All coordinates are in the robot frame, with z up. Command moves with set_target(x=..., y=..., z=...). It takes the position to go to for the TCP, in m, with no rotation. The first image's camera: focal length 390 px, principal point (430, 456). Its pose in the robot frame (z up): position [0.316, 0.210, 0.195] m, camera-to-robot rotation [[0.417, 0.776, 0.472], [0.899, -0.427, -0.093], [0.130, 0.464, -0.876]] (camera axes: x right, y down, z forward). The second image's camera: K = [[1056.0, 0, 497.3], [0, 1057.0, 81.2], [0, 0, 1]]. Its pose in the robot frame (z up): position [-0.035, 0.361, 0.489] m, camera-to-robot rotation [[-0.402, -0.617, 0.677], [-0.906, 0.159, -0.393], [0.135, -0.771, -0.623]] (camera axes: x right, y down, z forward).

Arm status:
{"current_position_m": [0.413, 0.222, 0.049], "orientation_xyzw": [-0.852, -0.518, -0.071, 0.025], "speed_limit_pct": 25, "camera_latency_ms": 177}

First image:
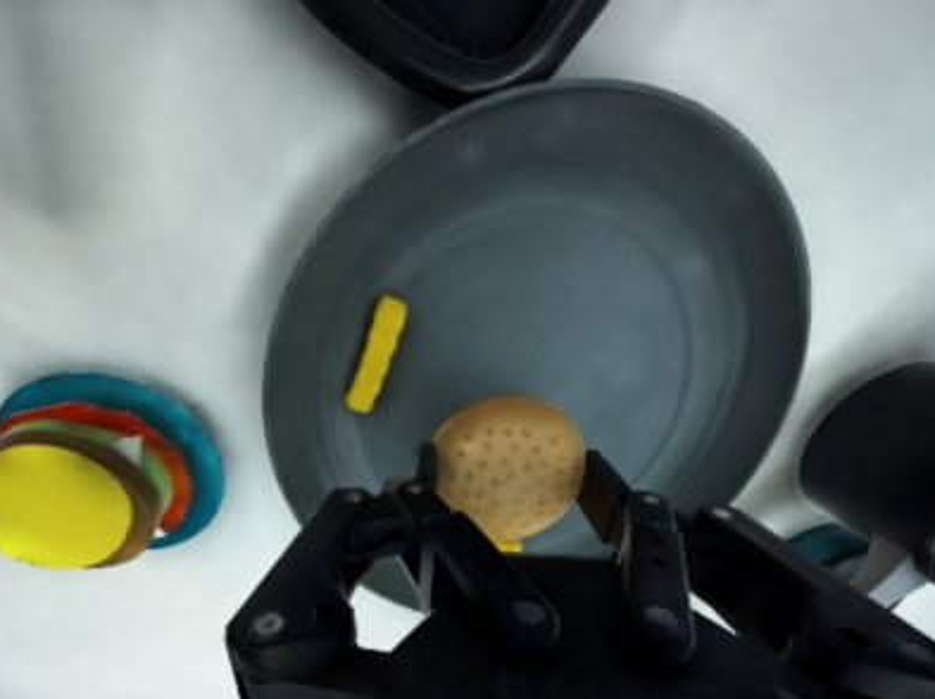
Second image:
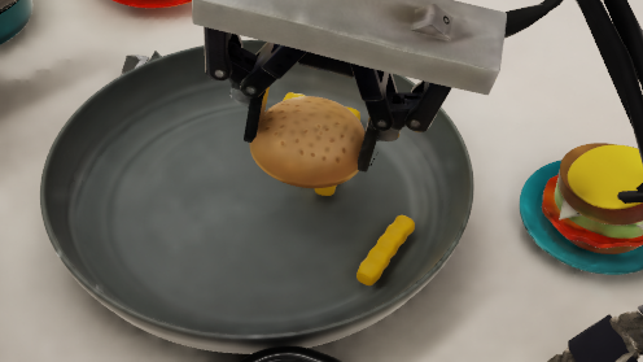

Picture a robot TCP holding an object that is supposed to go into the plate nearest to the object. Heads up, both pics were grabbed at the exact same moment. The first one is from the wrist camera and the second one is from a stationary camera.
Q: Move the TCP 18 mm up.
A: set_target(x=0.413, y=0.222, z=0.067)

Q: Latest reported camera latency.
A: 177 ms
